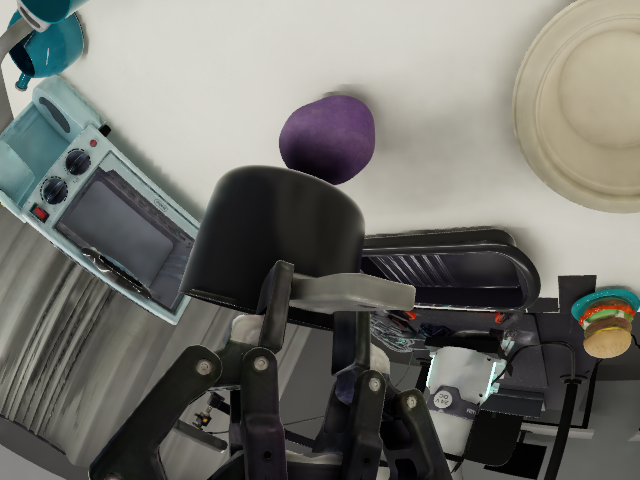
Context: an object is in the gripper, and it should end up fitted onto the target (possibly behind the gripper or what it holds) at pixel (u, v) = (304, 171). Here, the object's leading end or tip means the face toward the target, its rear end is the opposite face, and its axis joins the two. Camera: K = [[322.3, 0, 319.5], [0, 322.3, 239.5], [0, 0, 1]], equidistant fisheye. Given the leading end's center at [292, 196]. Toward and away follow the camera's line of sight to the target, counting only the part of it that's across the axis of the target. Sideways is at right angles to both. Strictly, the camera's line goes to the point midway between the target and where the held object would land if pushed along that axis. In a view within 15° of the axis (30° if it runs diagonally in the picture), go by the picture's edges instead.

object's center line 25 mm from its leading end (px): [282, 229]
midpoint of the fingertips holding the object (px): [316, 282]
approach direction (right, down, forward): [0.39, -0.81, 0.44]
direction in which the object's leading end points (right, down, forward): [0.24, -0.94, 0.23]
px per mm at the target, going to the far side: 0.8
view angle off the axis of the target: 55 degrees
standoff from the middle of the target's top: 21.1 mm
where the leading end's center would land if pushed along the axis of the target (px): [304, 174]
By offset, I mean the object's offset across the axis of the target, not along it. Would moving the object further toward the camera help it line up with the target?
Yes
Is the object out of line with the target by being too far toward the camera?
No
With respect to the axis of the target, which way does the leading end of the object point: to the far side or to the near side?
near side
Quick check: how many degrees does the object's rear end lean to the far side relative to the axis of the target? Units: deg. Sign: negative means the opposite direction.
10
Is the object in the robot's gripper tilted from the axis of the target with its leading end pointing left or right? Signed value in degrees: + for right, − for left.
-13
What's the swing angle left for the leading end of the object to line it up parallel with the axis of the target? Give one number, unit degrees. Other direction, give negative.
-13
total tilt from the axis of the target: 16 degrees
